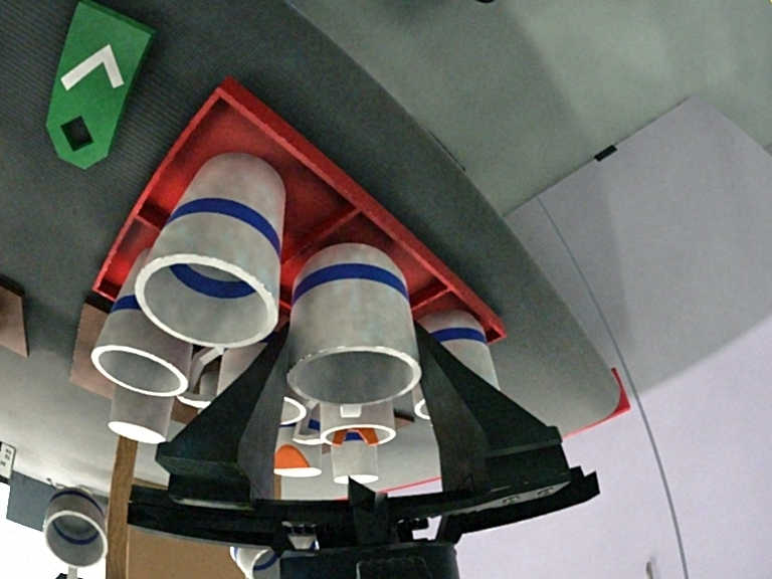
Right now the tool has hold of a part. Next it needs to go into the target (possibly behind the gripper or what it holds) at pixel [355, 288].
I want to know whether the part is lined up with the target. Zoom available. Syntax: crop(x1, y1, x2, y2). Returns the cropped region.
crop(160, 80, 580, 500)
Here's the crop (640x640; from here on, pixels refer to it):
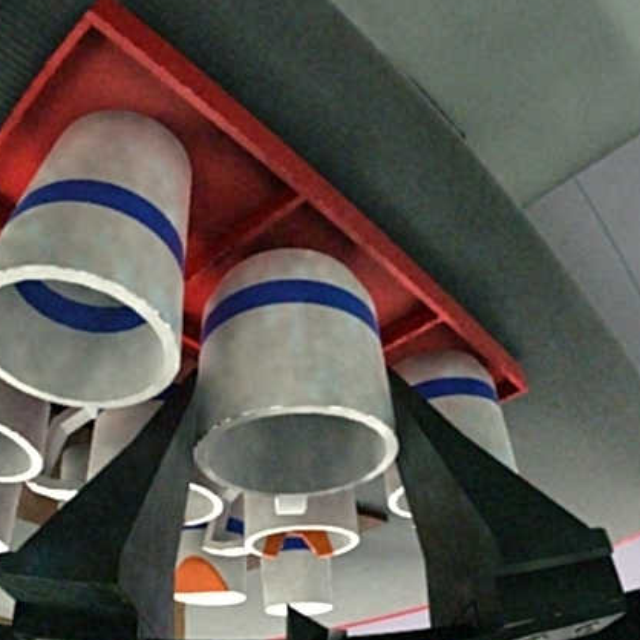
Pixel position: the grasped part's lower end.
(288, 301)
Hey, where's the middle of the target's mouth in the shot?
(298, 317)
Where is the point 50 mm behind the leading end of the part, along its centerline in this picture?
(295, 433)
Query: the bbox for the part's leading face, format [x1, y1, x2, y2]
[214, 246, 360, 346]
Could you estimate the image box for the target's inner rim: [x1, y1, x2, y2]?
[151, 199, 441, 396]
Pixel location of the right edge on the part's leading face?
(361, 298)
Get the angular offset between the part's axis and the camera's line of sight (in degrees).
48°
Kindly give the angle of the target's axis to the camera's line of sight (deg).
50°
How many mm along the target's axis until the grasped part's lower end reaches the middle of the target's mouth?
5 mm
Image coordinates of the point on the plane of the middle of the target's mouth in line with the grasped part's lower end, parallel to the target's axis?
(287, 290)
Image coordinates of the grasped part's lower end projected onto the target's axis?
(298, 327)
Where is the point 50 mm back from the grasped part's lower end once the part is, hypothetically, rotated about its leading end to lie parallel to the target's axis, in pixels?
(293, 435)
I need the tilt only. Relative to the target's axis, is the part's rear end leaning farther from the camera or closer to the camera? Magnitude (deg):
closer, 1°
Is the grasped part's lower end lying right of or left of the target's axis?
left
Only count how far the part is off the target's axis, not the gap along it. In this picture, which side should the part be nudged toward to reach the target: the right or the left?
It should be nudged toward the right.
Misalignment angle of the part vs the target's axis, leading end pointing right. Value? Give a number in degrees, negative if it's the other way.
-1
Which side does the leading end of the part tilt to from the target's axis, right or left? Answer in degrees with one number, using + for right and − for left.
-1
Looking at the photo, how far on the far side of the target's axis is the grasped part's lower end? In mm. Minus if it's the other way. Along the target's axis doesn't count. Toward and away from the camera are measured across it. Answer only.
-14
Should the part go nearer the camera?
No
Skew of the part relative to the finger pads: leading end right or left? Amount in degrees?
0°
